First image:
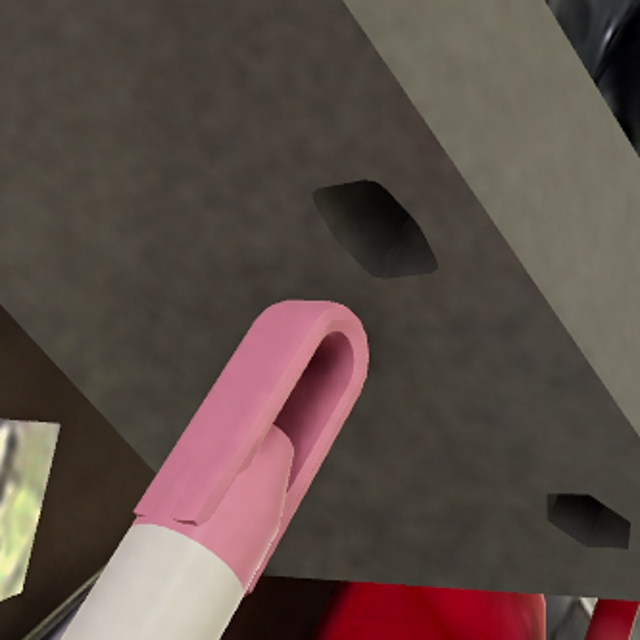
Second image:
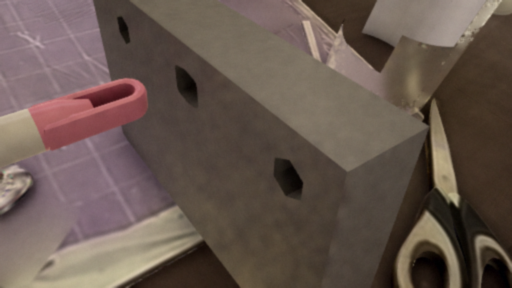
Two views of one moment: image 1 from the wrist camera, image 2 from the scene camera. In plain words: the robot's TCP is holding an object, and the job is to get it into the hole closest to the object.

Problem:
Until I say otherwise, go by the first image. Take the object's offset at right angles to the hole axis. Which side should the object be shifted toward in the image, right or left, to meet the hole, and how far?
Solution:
Left, 1 mm

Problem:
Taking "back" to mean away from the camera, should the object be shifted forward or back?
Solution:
back

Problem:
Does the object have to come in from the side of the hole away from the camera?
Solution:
No

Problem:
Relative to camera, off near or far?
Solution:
Near
